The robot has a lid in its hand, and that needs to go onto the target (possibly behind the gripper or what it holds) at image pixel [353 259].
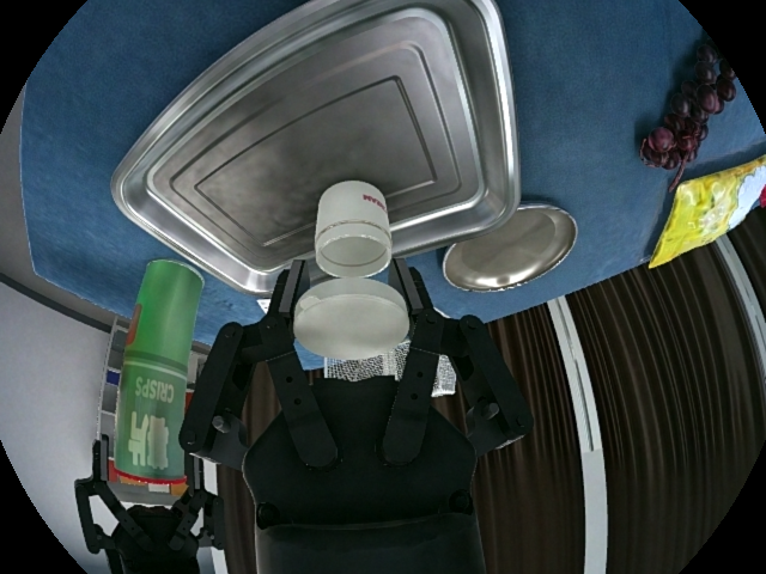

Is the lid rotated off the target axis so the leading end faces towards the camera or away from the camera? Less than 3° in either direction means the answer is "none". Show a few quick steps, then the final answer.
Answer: Leading end at [350, 315]
10 mm back along its center line: [351, 333]
If it were straight, that would be at [351, 335]
The difference has a component of 1.6 px towards the camera
At about 0.75 px/mm, that's 1.6 / 0.75 = 2.1 mm
Its tail end leans asin(2.1 / 10) = 12° that way, so its leading end points away from the camera
Answer: Away
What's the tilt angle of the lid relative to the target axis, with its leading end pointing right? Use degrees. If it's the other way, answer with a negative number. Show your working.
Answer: Leading end at [350, 315]
10 mm back along its center line: [351, 333]
If it were straight, that would be at [351, 335]
The difference has a component of 0.2 px right
At about 2.18 px/mm, that's 0.2 / 2.18 = 0.1 mm
Its tail end leans asin(0.1 / 10) = 1° that way, so its leading end points left
Answer: -1
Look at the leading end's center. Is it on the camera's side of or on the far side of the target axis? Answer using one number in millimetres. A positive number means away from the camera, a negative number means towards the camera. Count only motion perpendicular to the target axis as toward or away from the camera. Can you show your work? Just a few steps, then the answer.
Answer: Leading end at [350, 315], target at [353, 259]
Gap along the axis ≈ 42.7 mm
Pushed straight on, it lands at [348, 244]
Its miss has a component of 14.8 px towards the camera
Scale that way ≈ 1.04 px/mm
Offset = 14.8 / 1.04 = 14.2 mm
Answer: -14.2
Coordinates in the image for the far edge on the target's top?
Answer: [354, 279]
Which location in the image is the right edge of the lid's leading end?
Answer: [406, 312]
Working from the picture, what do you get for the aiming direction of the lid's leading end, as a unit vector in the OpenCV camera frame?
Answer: [-0.11, -0.74, 0.66]
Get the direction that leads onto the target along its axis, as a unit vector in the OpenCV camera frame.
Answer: [-0.09, -0.87, 0.49]
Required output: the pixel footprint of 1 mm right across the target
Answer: 1.7
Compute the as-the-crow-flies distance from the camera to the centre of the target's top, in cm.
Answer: 16.9 cm
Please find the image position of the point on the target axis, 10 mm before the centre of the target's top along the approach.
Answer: [354, 273]
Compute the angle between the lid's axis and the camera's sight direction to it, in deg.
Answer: 54°
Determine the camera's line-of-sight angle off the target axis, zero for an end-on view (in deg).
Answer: 55°
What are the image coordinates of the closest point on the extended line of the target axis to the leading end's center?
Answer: [356, 326]
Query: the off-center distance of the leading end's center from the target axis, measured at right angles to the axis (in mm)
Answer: 14.5 mm
